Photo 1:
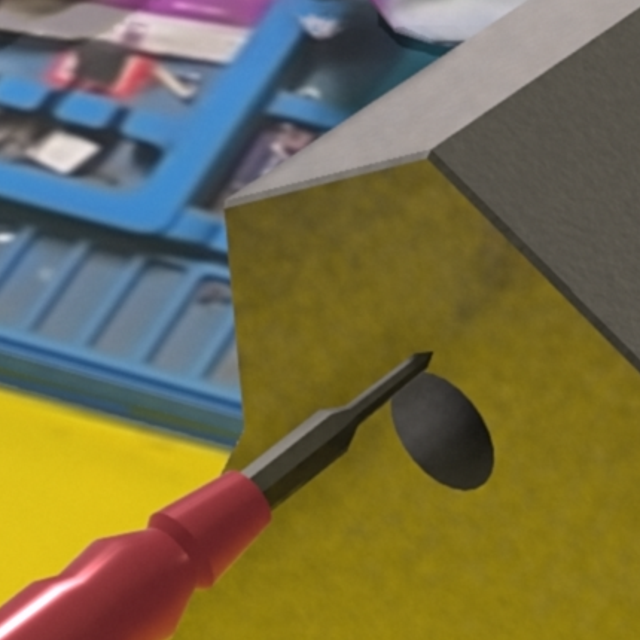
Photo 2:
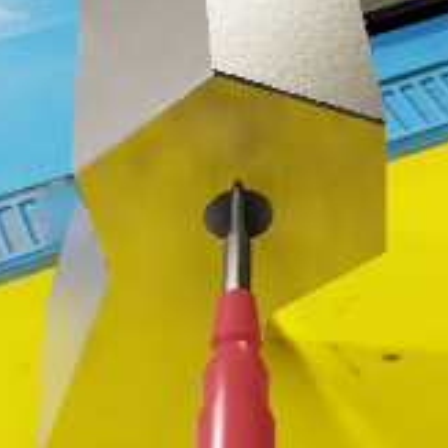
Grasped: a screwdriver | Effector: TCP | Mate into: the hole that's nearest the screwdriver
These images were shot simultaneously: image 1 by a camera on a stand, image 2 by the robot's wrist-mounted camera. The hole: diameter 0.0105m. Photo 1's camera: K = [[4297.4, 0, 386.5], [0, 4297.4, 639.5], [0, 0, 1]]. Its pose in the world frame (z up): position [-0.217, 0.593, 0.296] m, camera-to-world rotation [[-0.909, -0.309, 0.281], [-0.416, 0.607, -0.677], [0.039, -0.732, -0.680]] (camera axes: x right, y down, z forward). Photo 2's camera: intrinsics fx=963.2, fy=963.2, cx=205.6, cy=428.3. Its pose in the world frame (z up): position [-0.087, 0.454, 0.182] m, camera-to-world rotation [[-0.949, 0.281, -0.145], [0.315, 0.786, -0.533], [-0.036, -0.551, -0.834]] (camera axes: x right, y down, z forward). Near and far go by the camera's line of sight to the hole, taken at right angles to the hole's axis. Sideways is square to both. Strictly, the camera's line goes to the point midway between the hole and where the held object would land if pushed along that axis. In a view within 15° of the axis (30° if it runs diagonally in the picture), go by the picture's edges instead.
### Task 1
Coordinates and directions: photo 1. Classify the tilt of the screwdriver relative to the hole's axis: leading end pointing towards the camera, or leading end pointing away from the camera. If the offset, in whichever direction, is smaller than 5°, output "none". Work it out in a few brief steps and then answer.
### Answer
If it were straight, the screwdriver would be seen about 52° from end-on
It's seen about 62° from end-on
Its back end leans 62 - 52 = 10° away from the camera, so its leading end points towards the camera
Final answer: Towards

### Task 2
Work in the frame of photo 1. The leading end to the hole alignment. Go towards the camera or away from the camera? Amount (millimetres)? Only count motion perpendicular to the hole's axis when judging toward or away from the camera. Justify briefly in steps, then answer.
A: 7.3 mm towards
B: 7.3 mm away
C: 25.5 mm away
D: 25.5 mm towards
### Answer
Photo 1: leading end at (434, 351), hole at (442, 431)
Photo 2: leading end at (238, 177), hole at (238, 216)
Let g be the gap along the axis, d the offset away from photo 1's camera, and s the offset downward in photo 1
s ≈ -5.4 mm
In photo 1 it looks -3.2 mm out along the axis: 0.79 g + 0.61 d + 0.01 s = -3.2
In photo 2 it looks 0.5 mm across the axis (right is positive): -0.64 d + 0.77 s = 0.5
Solving: g = 1.6 mm, d = -7.3 mm
Final answer: B
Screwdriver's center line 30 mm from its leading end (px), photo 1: (151, 574)
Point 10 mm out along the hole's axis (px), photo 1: (359, 493)
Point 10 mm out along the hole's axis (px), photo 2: (243, 265)
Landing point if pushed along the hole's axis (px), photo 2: (237, 169)
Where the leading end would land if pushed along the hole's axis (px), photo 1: (446, 341)

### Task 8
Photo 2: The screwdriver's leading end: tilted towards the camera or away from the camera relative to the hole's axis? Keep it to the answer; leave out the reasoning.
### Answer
Towards

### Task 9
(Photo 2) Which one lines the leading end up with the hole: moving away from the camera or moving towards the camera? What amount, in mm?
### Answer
Away, 8.9 mm

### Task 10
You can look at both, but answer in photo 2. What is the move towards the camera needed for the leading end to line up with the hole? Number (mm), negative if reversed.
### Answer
-8.9
